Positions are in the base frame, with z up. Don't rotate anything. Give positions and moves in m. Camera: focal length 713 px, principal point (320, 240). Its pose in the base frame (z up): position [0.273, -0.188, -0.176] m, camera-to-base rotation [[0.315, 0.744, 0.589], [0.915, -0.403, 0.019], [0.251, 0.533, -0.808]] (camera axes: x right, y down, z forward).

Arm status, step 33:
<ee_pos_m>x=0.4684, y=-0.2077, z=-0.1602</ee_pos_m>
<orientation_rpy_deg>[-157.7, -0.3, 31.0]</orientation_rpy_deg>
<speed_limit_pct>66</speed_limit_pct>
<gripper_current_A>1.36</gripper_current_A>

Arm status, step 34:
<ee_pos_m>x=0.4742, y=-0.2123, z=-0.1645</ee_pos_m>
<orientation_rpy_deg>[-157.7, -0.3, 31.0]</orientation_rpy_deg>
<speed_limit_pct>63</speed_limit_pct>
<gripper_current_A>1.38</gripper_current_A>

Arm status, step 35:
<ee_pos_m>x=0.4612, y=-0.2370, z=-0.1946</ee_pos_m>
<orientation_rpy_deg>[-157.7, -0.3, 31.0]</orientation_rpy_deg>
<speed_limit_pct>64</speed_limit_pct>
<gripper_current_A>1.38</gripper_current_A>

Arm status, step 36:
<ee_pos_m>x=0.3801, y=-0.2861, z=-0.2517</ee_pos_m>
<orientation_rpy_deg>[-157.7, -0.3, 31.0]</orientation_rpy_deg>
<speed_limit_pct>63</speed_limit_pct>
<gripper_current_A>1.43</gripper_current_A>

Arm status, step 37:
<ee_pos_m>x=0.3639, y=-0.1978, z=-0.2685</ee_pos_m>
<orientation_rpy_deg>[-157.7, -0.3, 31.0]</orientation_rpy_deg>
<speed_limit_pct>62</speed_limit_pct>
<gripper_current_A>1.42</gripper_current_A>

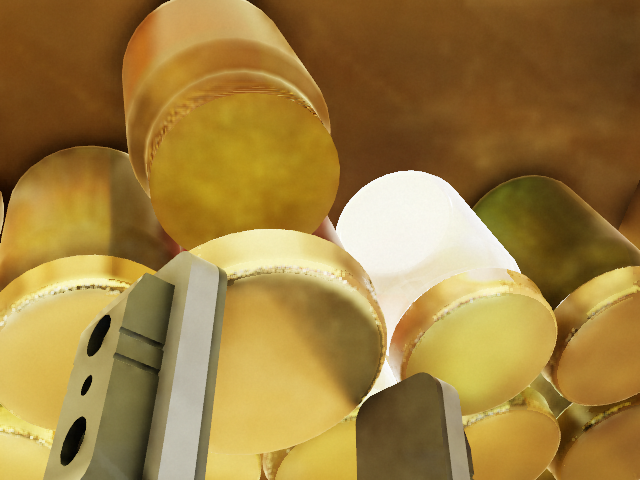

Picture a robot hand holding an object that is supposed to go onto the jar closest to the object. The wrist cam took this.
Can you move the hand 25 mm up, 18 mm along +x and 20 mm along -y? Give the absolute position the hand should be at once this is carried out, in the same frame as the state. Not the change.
x=0.3819, y=-0.2178, z=-0.2435
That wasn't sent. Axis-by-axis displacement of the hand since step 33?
x=-0.1045, y=0.0099, z=-0.1083
